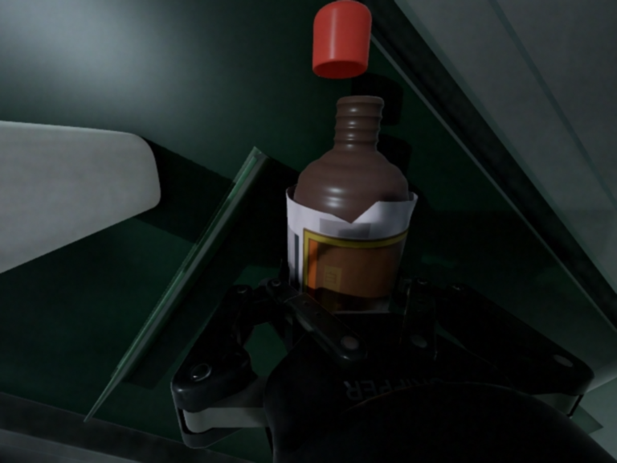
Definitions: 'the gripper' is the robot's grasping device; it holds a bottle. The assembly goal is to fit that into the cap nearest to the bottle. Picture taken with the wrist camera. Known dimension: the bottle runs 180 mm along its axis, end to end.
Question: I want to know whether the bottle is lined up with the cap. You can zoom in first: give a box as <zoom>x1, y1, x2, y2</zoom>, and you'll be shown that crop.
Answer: <zoom>240, 10, 540, 310</zoom>
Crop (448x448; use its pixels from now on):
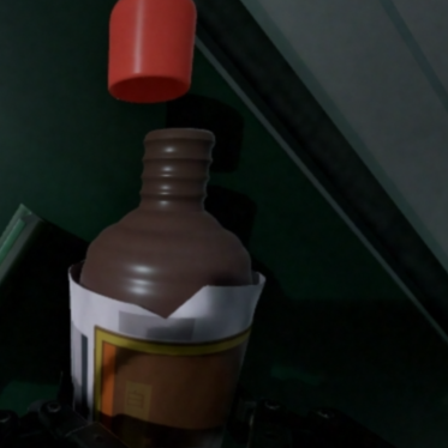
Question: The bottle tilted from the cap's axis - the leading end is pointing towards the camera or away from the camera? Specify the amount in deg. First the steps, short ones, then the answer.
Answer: If it were straight, the bottle would be seen about 80° from end-on
It's seen about 82° from end-on
Its tail end leans 82 - 80 = 2° away from the camera, so its leading end points towards the camera
Final answer: towards, 2°
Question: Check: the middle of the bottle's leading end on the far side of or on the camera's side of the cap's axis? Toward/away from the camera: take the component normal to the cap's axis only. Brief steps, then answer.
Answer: Leading end at (179, 133), cap at (148, 90)
Gap along the axis ≈ 13.4 mm
Pushed straight in, it lands at (184, 85)
Its miss has a component of 4.0 px towards the camera
Scale that way ≈ 1.05 px/mm
Offset = 4.0 / 1.05 = 3.8 mm
Final answer: camera's side
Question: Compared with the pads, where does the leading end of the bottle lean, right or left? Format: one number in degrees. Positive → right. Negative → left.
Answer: 0
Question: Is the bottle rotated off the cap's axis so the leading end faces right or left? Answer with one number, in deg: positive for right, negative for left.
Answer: 1
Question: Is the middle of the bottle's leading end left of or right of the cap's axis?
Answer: right
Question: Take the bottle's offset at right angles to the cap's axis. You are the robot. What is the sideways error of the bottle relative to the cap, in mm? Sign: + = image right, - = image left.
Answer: +11.6 mm
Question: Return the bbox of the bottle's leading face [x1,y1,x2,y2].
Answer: [145, 127, 215, 139]
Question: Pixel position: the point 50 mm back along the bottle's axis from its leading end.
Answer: (162, 276)
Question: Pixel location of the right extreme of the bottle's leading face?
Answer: (215, 134)
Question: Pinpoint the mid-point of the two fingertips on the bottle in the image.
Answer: (140, 377)
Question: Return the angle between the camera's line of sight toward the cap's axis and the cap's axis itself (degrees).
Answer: 74°
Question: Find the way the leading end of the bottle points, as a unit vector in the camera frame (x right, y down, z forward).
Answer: [0.03, -0.90, -0.42]
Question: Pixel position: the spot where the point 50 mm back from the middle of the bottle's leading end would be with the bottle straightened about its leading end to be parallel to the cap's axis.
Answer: (165, 278)
